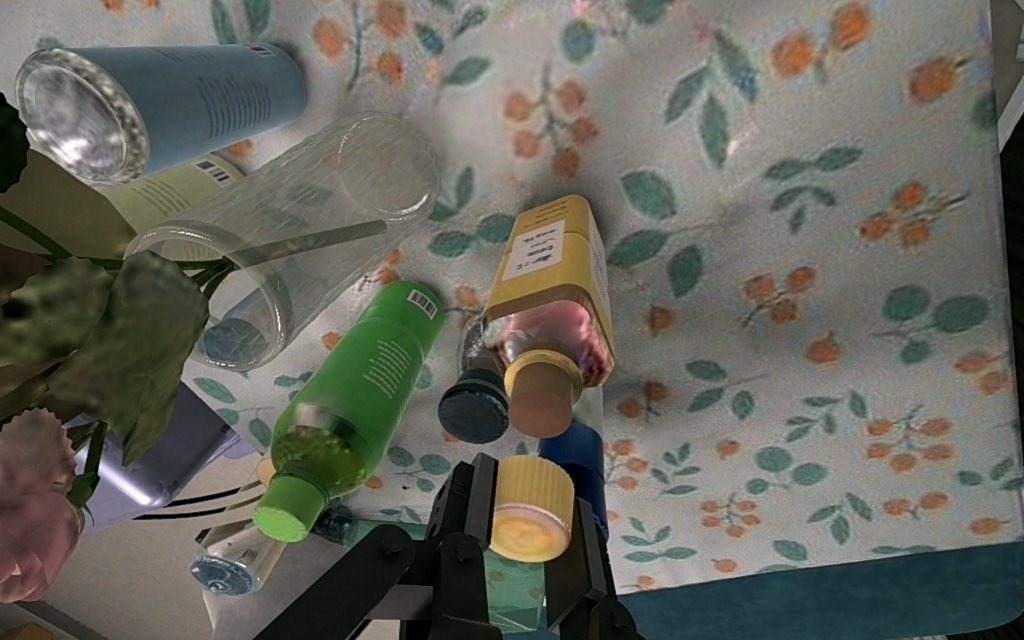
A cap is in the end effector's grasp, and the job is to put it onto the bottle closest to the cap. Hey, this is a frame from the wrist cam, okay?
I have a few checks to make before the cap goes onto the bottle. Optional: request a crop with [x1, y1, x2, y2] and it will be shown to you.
[440, 290, 700, 550]
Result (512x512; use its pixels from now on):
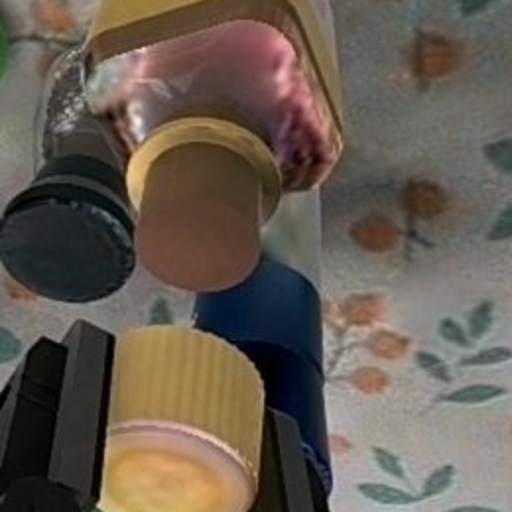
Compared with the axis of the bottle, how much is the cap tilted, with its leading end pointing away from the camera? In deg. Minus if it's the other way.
0
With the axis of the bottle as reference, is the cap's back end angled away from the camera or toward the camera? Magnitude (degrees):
0°
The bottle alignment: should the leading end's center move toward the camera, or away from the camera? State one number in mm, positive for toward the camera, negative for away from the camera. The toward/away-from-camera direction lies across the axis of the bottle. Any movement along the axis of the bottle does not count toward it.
3.3
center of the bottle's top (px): [196, 246]
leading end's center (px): [177, 384]
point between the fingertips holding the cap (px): [159, 428]
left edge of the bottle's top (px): [132, 237]
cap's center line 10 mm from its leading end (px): [169, 433]
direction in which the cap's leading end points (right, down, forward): [0.16, -0.53, 0.83]
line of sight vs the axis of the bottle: 44°
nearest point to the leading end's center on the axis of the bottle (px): [180, 372]
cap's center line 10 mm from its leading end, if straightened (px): [170, 432]
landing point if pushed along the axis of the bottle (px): [192, 257]
